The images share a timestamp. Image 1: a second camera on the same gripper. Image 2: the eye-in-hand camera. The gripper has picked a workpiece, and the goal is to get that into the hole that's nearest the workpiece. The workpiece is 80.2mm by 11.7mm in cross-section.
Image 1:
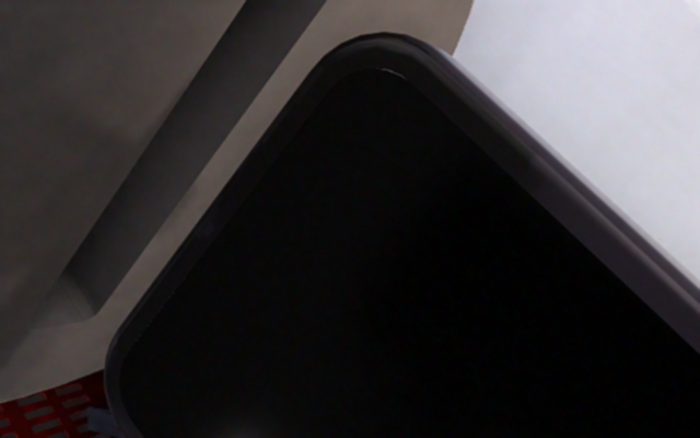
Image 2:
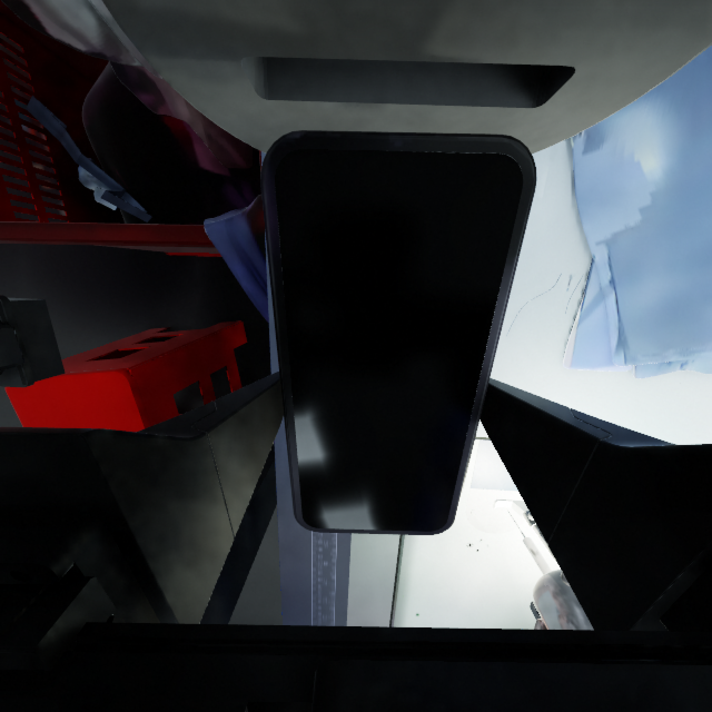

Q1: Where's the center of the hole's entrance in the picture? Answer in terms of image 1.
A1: [176, 158]

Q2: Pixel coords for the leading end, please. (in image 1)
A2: [222, 208]

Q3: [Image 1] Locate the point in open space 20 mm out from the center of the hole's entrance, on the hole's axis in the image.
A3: [245, 250]

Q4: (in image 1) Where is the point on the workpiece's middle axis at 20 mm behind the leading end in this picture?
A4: [305, 301]

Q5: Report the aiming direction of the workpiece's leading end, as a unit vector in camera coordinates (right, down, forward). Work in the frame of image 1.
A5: [-0.67, -0.70, 0.26]

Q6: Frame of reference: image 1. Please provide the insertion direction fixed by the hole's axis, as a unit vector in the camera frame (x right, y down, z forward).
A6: [-0.60, -0.72, 0.35]

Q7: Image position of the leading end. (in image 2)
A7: [399, 138]

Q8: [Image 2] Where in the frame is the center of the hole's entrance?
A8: [403, 84]

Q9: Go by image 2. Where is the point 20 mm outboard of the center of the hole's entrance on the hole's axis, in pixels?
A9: [397, 170]

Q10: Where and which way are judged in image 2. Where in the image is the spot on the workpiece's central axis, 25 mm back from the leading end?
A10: [392, 234]

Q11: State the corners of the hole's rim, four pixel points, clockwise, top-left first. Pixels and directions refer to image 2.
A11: [236, 56], [582, 66], [540, 108], [259, 99]

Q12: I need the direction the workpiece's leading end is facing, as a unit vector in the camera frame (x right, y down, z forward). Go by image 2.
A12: [0.02, -0.93, -0.37]

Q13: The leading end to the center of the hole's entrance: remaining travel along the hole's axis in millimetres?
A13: 11.2 mm

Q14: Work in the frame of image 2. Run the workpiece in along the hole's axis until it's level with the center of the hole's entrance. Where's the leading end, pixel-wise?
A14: [402, 89]

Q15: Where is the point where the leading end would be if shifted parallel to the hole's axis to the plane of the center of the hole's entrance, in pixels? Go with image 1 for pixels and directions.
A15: [185, 159]

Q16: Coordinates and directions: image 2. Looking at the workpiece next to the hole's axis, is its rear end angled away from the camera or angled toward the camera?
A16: away

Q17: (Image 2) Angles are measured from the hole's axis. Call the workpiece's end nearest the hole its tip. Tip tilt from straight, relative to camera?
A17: 6° toward the camera.

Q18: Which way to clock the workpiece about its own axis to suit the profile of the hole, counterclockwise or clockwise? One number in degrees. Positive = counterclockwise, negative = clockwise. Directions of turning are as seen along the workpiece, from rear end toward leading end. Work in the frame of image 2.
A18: 1

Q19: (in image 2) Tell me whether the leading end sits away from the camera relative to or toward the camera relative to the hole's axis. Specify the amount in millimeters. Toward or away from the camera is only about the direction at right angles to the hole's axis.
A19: away, 1.7 mm

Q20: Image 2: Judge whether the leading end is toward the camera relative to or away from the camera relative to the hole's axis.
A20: away
